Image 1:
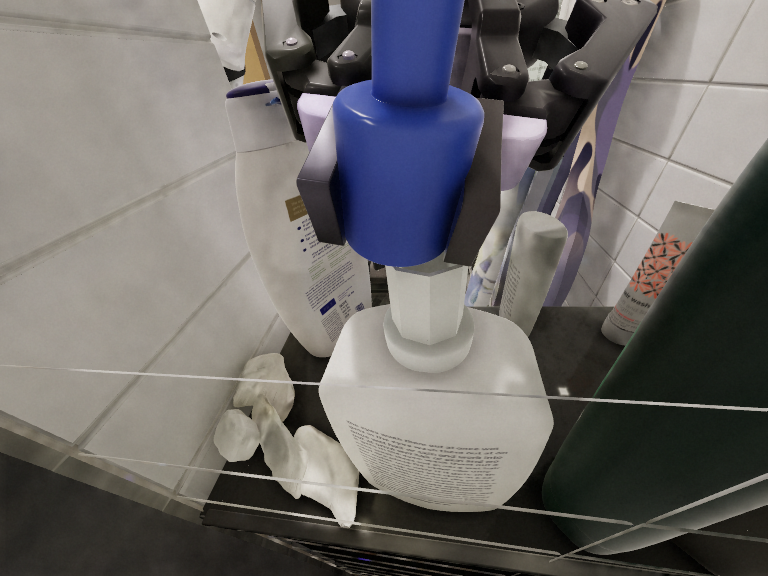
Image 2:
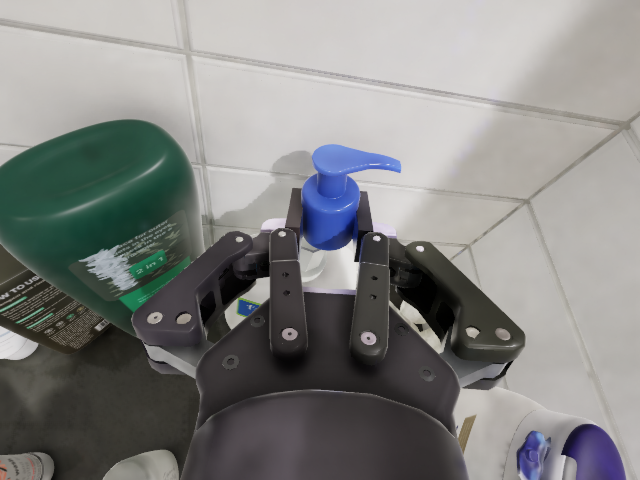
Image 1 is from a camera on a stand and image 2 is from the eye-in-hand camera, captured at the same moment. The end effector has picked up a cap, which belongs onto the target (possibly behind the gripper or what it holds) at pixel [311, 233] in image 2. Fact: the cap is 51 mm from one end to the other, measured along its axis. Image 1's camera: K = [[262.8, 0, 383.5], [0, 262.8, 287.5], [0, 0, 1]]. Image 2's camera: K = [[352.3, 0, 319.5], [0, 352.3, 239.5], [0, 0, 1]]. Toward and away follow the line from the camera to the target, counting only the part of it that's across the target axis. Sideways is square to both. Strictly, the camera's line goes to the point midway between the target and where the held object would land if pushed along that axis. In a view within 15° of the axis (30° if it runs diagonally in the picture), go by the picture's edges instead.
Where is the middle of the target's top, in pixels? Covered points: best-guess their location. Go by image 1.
(426, 250)
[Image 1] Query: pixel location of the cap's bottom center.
(397, 228)
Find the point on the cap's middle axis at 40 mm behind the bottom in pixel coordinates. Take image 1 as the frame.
(414, 34)
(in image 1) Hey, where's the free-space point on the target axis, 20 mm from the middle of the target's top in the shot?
(425, 181)
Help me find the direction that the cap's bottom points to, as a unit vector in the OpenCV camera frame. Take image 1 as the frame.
[-0.03, 0.63, 0.78]
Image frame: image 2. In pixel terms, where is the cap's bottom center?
(327, 229)
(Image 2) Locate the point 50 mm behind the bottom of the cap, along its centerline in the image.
(333, 159)
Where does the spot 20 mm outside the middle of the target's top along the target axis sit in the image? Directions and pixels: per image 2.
(318, 215)
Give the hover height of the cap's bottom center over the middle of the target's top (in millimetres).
7.2 mm
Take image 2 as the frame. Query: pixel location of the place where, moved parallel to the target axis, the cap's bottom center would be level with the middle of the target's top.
(325, 235)
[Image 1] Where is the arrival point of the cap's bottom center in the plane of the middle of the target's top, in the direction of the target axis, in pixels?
(399, 250)
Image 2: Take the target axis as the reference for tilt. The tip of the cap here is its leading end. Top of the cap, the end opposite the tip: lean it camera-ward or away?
Camera-ward
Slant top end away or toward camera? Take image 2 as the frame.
toward
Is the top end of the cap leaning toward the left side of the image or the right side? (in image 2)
Left side
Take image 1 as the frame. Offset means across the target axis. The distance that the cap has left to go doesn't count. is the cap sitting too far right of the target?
no
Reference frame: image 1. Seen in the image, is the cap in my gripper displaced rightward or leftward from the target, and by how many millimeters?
Leftward, 8.0 mm
